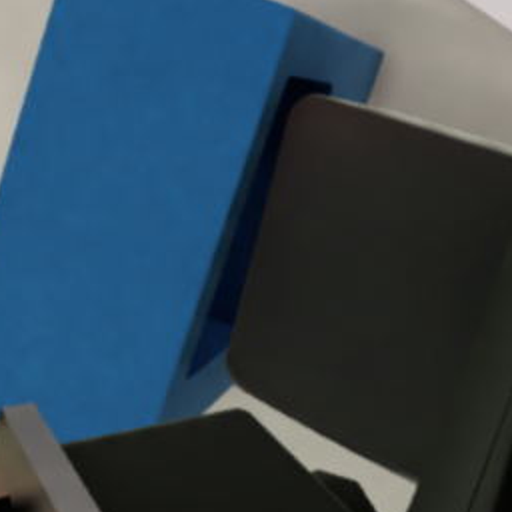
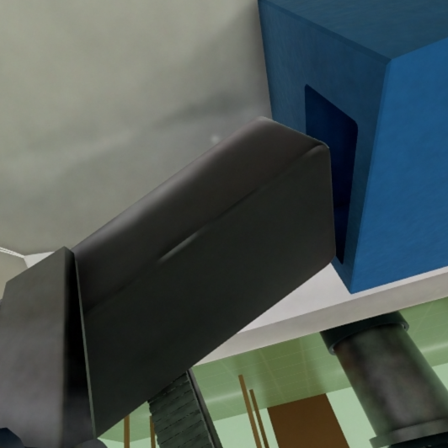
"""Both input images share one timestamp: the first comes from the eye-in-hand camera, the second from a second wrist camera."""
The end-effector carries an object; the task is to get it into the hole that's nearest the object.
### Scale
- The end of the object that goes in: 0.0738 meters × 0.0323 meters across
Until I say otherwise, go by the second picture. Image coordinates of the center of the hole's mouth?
[325, 184]

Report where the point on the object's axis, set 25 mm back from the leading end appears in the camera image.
[259, 225]

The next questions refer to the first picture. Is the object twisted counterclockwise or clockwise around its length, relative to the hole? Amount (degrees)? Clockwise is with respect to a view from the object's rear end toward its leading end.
0°

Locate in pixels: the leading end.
[296, 231]

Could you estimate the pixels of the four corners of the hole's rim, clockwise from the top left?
[288, 75], [334, 83], [248, 332], [183, 382]

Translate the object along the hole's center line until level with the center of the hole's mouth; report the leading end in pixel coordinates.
[265, 220]

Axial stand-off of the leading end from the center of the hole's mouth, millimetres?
8.5 mm

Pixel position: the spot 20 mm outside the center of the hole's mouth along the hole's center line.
[337, 248]

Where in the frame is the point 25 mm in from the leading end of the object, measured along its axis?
[376, 264]

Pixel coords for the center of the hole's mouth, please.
[265, 220]

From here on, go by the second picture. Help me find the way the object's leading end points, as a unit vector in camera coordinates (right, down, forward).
[0.81, -0.58, 0.04]

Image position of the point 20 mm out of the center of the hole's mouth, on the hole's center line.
[279, 200]

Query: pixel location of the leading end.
[305, 191]

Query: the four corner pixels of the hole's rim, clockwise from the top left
[304, 79], [358, 124], [342, 266], [308, 214]

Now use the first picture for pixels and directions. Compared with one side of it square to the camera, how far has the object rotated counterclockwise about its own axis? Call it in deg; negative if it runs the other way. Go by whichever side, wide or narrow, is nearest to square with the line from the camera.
+18

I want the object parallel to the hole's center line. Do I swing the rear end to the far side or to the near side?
far side

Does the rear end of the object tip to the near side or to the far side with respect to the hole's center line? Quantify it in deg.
19° to the near side

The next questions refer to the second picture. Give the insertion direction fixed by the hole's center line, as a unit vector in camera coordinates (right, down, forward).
[0.93, -0.33, -0.14]

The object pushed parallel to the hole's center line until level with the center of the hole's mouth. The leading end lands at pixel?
[325, 184]

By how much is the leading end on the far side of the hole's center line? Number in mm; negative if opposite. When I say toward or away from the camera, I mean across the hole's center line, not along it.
0.0
